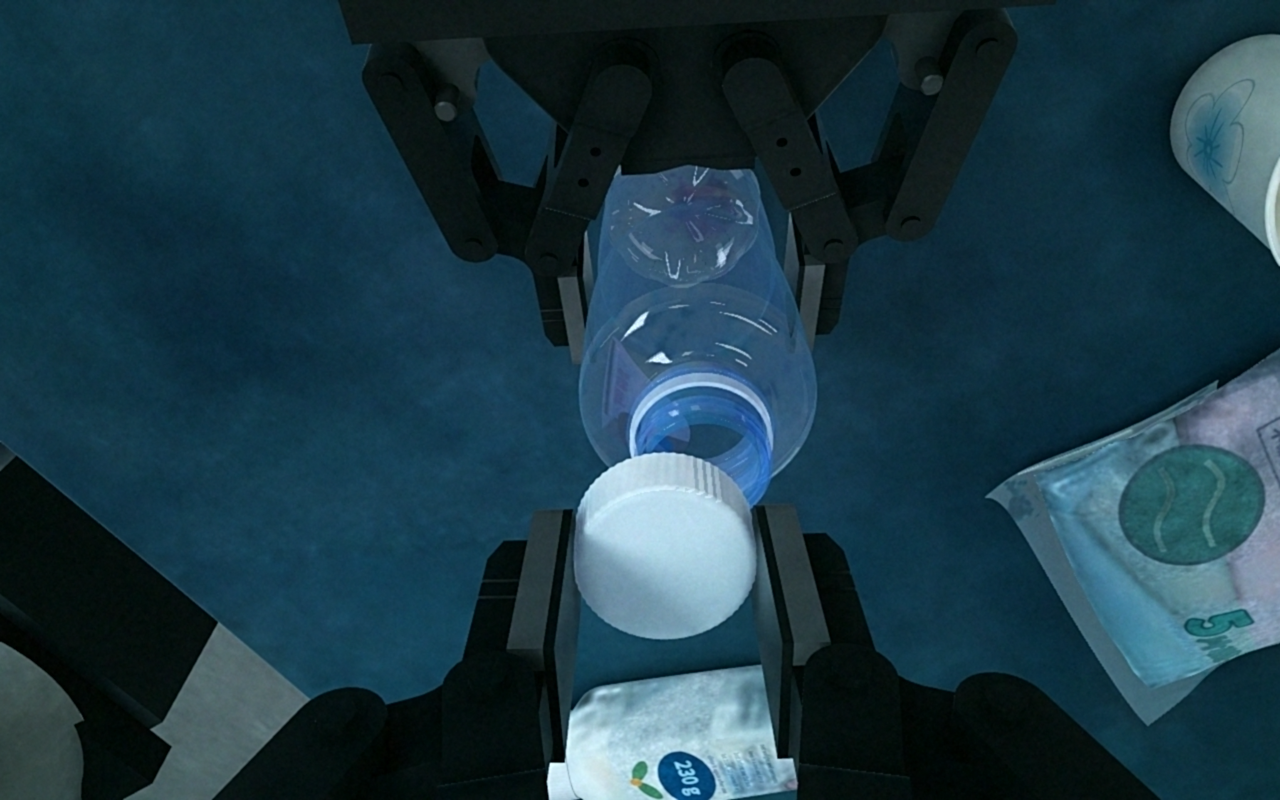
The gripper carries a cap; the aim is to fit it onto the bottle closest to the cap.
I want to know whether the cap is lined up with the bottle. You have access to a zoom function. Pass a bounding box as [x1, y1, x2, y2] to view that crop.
[410, 240, 820, 650]
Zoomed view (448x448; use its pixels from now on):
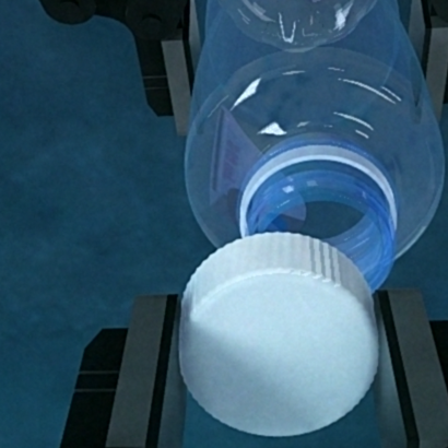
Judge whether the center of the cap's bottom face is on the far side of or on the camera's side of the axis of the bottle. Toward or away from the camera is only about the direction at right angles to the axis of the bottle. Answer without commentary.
Camera's side
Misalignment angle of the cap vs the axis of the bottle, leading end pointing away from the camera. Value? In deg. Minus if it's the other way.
4
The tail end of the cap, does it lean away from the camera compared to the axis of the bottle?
No
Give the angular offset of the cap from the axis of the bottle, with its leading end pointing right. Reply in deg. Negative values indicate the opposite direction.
-1
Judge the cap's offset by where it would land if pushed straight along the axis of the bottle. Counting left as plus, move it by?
-8 mm
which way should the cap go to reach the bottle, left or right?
right
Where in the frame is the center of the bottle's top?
(321,255)
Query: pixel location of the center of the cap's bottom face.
(277,316)
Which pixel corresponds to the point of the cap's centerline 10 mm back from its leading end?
(278,352)
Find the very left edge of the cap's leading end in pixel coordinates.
(180,322)
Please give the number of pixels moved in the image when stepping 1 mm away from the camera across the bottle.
4.4
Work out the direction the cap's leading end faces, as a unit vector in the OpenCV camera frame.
[0.00, -0.43, 0.90]
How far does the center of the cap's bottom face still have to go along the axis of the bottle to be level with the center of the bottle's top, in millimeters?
30 mm
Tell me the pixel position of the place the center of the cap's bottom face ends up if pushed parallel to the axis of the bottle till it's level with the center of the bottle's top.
(275,220)
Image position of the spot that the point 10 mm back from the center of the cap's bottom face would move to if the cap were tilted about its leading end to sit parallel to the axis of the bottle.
(277,355)
